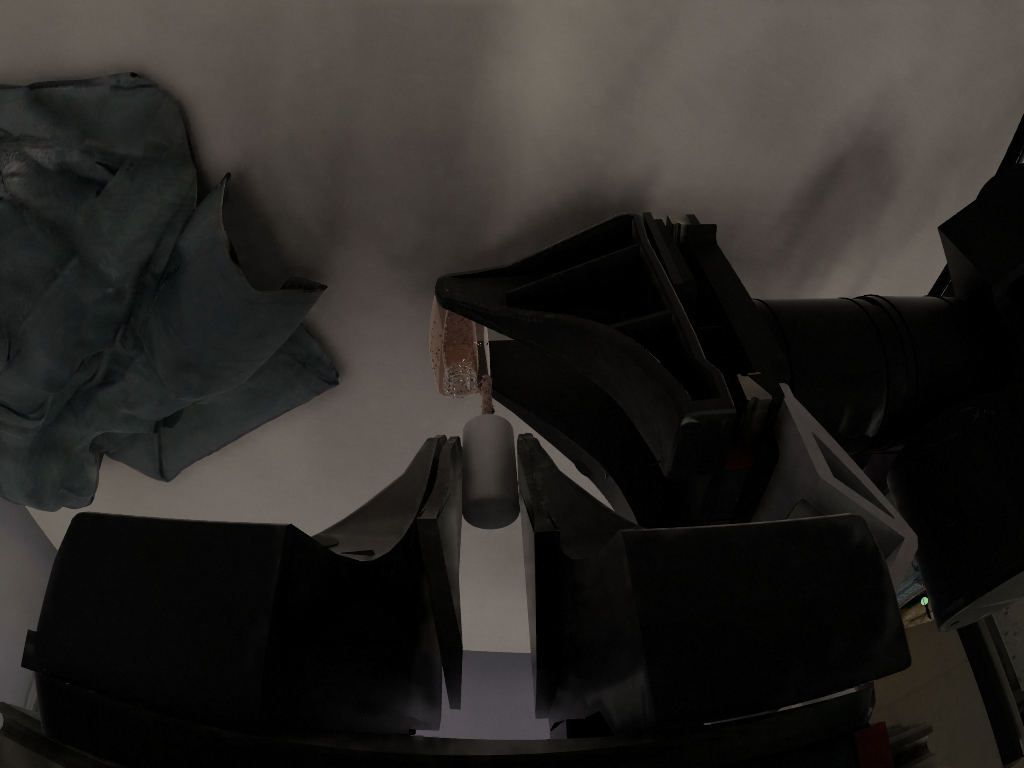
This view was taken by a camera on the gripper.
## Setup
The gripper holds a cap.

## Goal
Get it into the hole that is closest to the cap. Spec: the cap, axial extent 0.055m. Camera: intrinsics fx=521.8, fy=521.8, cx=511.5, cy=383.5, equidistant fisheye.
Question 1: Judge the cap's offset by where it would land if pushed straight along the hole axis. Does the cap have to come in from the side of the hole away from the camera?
No
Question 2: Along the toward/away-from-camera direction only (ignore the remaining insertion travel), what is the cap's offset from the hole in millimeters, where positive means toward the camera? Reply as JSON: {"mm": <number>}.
{"mm": 8}
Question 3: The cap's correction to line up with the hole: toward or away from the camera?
Away
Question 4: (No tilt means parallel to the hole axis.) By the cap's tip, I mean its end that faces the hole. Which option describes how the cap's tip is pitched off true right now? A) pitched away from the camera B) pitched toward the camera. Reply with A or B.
A
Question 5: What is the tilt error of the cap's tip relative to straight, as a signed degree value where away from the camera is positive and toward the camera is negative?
+2°
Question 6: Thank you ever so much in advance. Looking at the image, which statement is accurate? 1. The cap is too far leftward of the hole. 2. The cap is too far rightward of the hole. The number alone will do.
2
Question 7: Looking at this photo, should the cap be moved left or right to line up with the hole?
It should be moved left.
